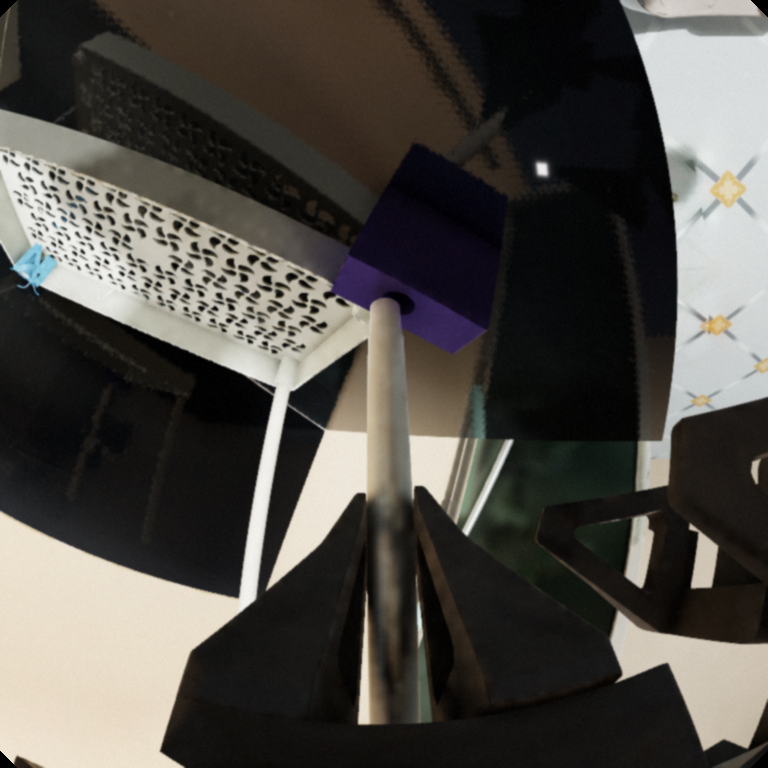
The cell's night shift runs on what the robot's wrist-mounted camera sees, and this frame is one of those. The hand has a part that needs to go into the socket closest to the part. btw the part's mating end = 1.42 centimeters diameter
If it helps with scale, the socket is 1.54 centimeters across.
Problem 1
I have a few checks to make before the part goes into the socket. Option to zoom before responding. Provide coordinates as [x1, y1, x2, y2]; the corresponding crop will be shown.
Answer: [310, 240, 450, 380]
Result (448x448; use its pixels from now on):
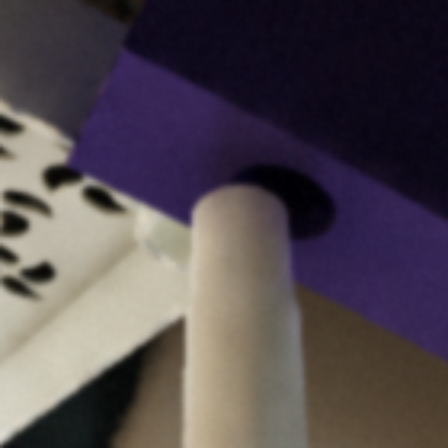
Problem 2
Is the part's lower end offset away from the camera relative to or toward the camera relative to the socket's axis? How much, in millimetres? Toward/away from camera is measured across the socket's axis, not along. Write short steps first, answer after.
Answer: Leading end at [239, 213], socket at [281, 203]
Gap along the axis ≈ 4.9 mm
Pushed straight in, it lands at [250, 187]
Its miss has a component of 4.0 px toward the camera
Scale that way ≈ 4.43 px/mm
Offset = 4.0 / 4.43 = 0.9 mm
Answer: toward, 0.9 mm
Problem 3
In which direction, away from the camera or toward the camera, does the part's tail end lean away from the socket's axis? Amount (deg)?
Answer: toward, 9°
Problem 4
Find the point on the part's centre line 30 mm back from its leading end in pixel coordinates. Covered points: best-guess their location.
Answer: [244, 397]
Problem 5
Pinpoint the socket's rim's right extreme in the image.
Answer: [334, 223]
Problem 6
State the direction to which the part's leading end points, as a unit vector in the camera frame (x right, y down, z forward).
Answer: [-0.02, -0.86, 0.52]
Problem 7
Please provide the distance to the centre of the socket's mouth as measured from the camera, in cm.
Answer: 16.2 cm
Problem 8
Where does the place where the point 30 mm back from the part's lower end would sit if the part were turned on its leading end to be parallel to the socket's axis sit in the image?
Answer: [166, 398]
